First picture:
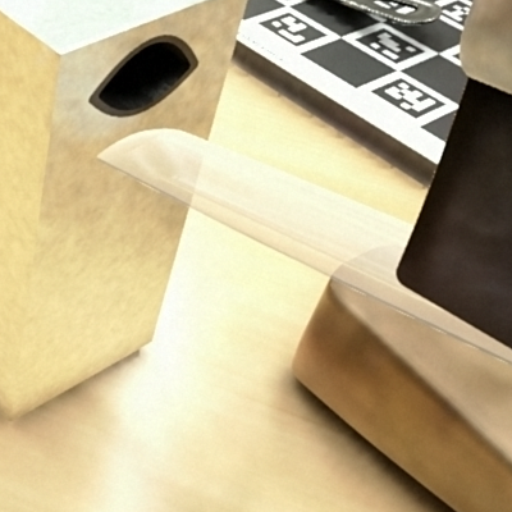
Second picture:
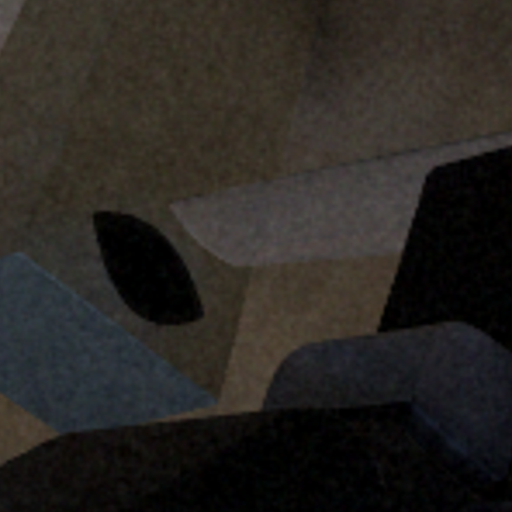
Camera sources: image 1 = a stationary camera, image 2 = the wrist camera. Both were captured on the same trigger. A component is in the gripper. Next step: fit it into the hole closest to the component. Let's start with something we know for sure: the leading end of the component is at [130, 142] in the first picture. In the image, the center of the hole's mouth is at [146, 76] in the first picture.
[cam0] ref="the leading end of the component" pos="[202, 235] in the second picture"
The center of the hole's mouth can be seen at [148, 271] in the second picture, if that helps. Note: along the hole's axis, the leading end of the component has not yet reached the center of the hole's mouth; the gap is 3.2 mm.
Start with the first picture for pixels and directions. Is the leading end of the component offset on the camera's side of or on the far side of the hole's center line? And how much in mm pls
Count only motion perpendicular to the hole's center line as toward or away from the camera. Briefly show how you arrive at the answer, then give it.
The first picture: leading end at [130, 142], hole at [146, 76]
The second picture: leading end at [202, 235], hole at [148, 271]
Let g be the gap along the axis, d the offset away from the first picture's camera, and s the offset downward in the first picture
s ≈ 8.5 mm
In the first picture it looks 3.5 mm out along the axis: 0.84 g + 0.55 d - 0.02 s = 3.5
In the second picture it looks -2.1 mm across the axis (down is positive): -1.0 d - 0.04 s = -2.1
Solving: g = 3.2 mm, d = 1.8 mm
=> 1.8 mm to the far side
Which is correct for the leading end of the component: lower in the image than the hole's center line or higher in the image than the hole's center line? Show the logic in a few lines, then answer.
Leading end at [130, 142], hole at [146, 76]
Gap along the axis ≈ 3.2 mm
Pushed straight in, it lands at [115, 131]
Its miss has a component of 62.4 px down in the image
Scale that way ≈ 7.32 px/mm
Offset = 62.4 / 7.32 = 8.5 mm
=> lower
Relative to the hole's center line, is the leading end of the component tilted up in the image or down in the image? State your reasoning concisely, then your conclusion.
Leading end at [130, 142]
30 mm back along its center line: [306, 220]
If it were straight, that would be at [290, 264]
The difference has a component of 45.2 px up in the image
At about 8.32 px/mm, that's 45.2 / 8.32 = 5.4 mm
Its back end leans asin(5.4 / 30) = 10° that way, so its leading end points down in the image
=> down
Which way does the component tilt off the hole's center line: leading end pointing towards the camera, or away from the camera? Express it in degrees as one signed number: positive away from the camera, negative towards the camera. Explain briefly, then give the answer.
If it were straight, the component would be seen about 58° from end-on
It's seen about 52° from end-on
Its back end leans 58 - 52 = 6° towards the camera, so its leading end points away from the camera
=> +6
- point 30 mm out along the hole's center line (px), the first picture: [311, 192]
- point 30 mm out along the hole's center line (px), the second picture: [327, 209]
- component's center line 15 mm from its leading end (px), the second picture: [277, 224]
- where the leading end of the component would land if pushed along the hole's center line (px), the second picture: [185, 241]
